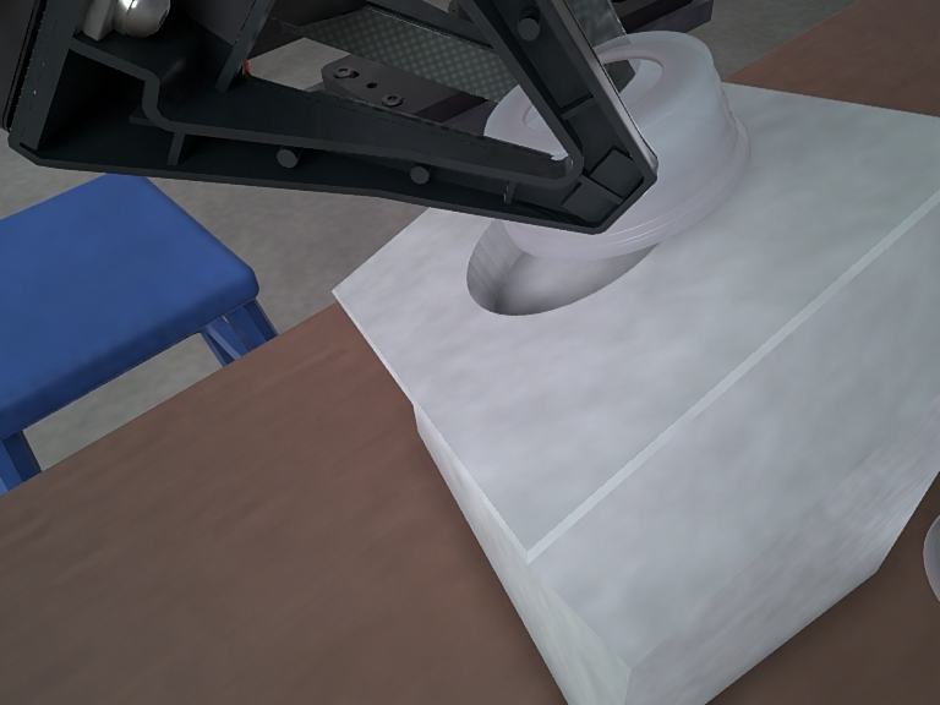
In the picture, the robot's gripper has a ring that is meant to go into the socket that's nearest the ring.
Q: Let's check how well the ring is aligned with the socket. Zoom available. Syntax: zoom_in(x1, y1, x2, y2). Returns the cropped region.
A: zoom_in(350, 0, 930, 580)
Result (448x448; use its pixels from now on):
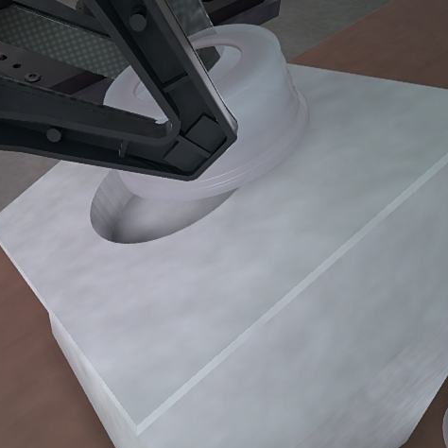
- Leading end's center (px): x=209, y=140
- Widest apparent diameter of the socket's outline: 194 px
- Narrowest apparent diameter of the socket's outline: 97 px
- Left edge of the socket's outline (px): x=90, y=221
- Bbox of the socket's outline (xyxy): [90, 111, 261, 243]
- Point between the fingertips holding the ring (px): x=205, y=98
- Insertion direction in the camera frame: [0.53, 0.64, 0.56]
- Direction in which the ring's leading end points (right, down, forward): [0.39, 0.70, 0.60]
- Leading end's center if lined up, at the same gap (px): x=160, y=158
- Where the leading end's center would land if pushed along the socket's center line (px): x=217, y=156
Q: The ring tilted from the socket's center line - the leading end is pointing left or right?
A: Left
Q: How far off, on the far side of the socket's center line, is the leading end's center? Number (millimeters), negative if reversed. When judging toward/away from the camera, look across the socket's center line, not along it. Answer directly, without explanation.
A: -5
